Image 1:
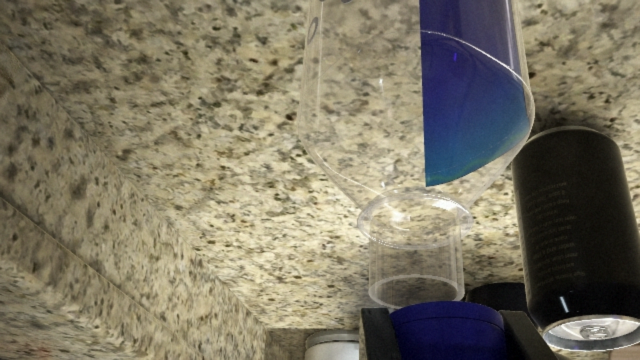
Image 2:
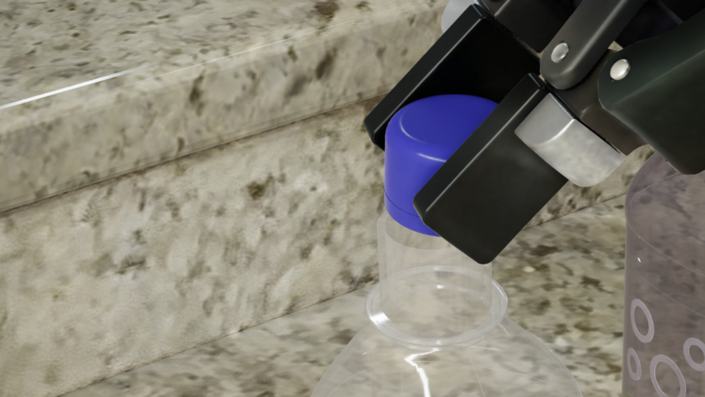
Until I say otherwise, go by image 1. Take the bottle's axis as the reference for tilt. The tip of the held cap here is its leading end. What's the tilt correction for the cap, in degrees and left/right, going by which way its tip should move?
1.9° right

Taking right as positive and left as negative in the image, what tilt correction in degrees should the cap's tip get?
1.9°

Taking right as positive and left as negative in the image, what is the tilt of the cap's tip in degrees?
-1.9°

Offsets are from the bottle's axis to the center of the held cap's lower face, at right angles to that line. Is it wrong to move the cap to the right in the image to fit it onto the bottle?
Yes

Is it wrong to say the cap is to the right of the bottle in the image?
No

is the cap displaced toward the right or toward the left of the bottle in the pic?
toward the right

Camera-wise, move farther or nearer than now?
Farther
